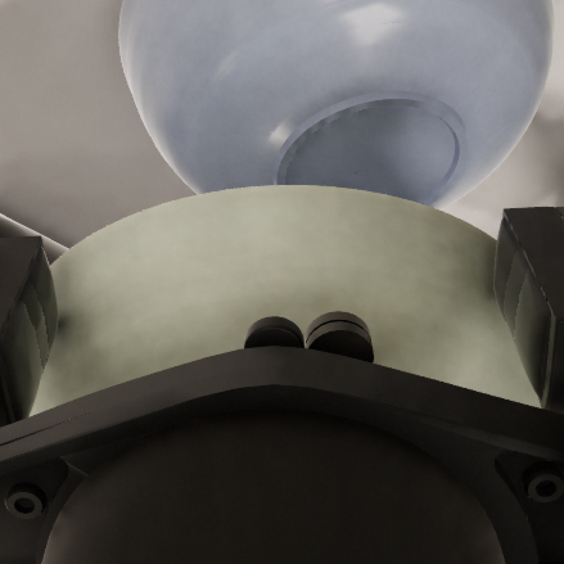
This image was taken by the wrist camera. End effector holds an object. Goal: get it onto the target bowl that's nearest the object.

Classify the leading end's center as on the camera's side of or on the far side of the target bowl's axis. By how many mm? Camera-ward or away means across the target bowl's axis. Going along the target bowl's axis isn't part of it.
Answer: 3.5 mm to the far side
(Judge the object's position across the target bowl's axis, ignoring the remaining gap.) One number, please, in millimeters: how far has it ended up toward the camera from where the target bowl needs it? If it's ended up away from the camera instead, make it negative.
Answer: -3.5 mm
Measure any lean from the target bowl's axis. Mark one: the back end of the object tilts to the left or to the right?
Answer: left
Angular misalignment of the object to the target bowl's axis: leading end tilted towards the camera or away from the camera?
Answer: away
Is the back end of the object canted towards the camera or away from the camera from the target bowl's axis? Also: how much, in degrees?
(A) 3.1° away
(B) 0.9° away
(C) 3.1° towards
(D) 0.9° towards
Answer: C
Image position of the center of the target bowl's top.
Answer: (372, 169)
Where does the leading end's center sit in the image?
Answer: (281, 359)
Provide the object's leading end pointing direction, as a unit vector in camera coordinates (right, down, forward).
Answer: [-0.01, -0.78, 0.63]
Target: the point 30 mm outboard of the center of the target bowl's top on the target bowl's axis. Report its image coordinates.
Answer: (396, 255)
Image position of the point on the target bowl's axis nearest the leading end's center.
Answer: (415, 322)
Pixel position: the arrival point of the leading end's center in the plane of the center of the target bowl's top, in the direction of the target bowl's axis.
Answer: (254, 205)
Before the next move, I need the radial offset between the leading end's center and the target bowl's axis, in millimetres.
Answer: 34.3
